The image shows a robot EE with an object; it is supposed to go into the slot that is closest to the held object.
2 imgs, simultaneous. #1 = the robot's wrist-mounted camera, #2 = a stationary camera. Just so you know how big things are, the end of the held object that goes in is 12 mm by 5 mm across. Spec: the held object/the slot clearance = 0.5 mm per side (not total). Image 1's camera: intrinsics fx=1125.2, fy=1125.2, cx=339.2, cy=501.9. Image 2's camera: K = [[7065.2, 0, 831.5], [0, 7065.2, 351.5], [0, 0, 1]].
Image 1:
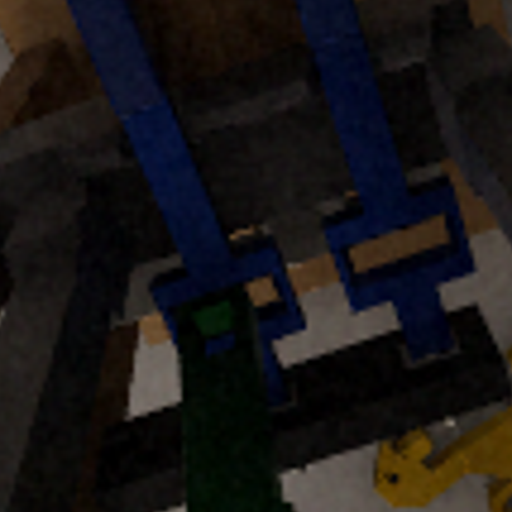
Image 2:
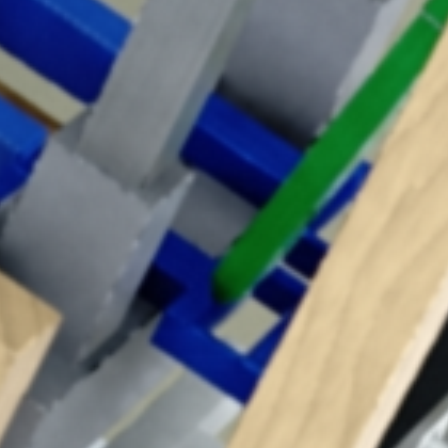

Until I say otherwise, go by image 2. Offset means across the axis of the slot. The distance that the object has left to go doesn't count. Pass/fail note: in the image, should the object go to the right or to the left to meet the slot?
To the right
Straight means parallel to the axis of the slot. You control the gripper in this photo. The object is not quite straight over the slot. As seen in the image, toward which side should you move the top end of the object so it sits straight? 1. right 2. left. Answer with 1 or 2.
2
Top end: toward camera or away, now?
toward
